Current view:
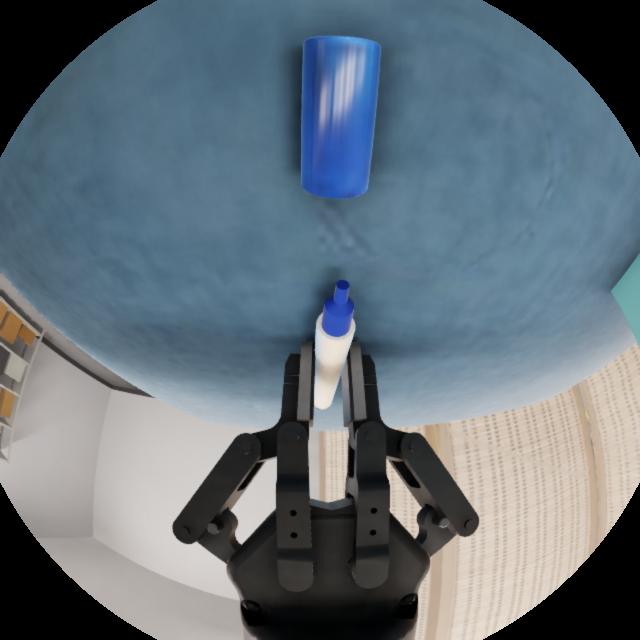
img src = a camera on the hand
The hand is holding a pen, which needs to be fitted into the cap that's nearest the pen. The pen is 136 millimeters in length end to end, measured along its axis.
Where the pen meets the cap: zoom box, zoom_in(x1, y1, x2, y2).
zoom_in(250, 160, 460, 370)
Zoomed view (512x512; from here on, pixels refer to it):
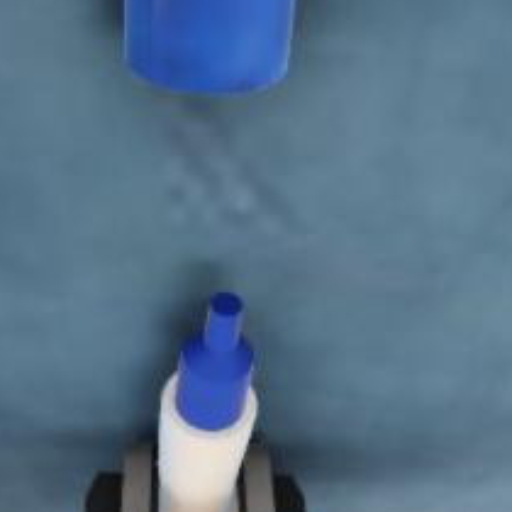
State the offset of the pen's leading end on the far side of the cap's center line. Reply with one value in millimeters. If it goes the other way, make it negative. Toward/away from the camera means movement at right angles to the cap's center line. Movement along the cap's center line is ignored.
-0.2
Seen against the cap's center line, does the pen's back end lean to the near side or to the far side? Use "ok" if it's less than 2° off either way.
ok
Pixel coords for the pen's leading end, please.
(226, 304)
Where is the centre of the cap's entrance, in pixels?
(205, 58)
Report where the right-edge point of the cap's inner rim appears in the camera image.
(281, 66)
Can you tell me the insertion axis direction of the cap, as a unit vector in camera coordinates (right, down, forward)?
[0.02, -0.56, -0.83]
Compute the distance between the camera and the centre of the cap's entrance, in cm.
5.5 cm
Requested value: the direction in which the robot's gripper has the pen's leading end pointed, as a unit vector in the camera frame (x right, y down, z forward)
[0.04, -0.55, -0.83]
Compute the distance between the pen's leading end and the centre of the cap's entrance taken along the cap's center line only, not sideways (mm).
31.9 mm
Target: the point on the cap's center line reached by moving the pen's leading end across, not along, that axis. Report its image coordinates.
(190, 299)
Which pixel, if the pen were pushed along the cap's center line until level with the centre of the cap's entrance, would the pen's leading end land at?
(256, 64)
